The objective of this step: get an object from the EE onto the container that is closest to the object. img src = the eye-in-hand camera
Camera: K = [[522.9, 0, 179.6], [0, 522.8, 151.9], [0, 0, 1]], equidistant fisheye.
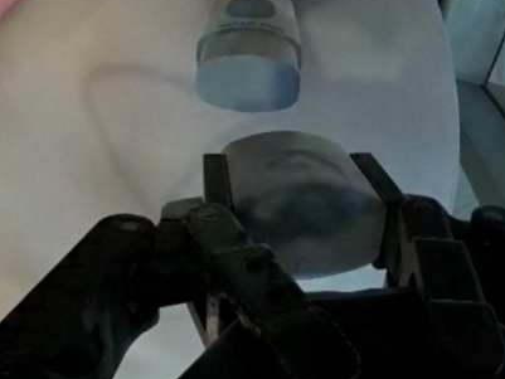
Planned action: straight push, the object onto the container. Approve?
No. Swing the object's rear end 7° left and 12° away from the camera, pivoting on its leading end. Shift the object 13 mm left and 15 mm towards the camera. Then slide it straight on.
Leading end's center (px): (284,171)
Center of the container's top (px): (247,84)
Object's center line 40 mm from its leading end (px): (305,228)
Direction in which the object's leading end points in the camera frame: [0.03, -0.36, 0.93]
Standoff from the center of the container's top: 36 mm
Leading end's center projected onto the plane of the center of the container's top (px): (281,119)
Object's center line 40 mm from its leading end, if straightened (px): (286,252)
